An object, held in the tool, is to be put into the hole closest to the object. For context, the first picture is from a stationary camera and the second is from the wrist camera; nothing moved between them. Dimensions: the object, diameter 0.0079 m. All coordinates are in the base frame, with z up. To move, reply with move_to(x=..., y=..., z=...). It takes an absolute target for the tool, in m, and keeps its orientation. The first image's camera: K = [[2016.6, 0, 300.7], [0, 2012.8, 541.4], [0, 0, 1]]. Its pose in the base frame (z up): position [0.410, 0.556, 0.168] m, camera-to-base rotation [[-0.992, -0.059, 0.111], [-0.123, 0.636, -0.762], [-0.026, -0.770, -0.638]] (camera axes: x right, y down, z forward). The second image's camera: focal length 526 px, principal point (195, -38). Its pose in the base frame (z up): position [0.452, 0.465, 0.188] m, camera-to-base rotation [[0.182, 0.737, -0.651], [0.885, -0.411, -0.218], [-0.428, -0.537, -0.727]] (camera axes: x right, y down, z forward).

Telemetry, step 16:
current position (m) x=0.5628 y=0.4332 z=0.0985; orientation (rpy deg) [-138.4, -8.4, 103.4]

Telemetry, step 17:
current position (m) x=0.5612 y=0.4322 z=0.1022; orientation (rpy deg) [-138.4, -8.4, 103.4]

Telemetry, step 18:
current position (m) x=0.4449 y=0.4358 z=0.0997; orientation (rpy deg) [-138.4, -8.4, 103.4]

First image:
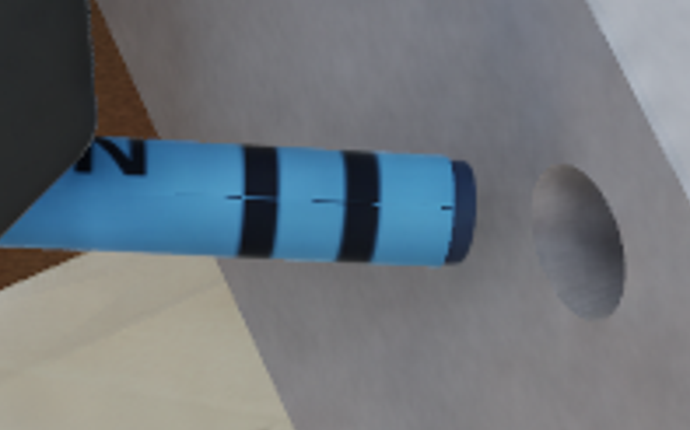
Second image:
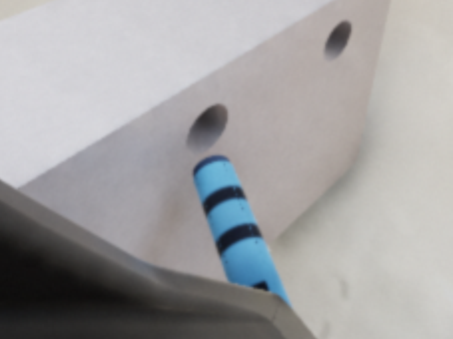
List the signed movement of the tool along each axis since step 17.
x=-0.1163 y=0.0036 z=-0.0025
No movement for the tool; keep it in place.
move_to(x=0.4449, y=0.4358, z=0.0997)
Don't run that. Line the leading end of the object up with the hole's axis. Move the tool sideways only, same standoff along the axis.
move_to(x=0.4420, y=0.4398, z=0.0978)
